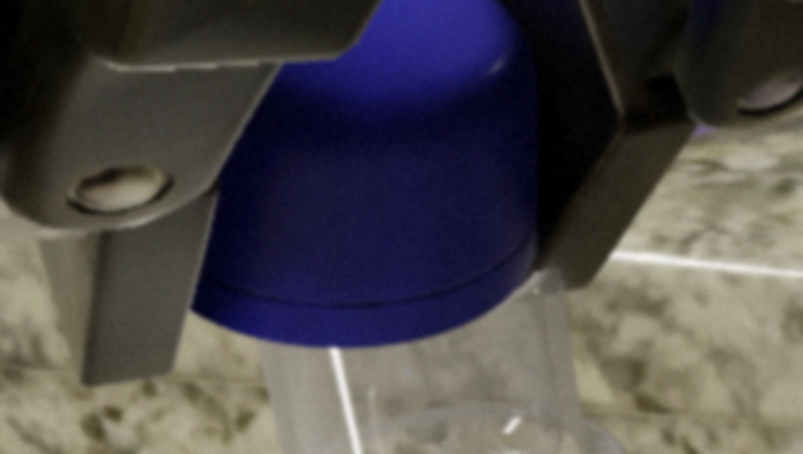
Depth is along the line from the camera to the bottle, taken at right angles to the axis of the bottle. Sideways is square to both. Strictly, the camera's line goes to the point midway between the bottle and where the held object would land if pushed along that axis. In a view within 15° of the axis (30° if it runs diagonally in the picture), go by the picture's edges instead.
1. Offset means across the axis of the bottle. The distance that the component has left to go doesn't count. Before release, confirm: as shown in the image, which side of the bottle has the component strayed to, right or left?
Left
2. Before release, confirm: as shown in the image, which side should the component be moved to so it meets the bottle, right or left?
Right
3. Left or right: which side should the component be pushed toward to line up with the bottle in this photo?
right
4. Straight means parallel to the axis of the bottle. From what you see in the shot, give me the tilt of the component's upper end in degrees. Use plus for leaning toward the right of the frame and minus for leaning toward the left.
8°
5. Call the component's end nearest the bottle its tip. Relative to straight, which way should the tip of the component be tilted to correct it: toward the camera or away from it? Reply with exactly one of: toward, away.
toward
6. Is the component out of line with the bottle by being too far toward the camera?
Yes
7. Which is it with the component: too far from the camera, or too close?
Too close to the camera, 2 mm.
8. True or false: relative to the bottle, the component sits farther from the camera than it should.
False
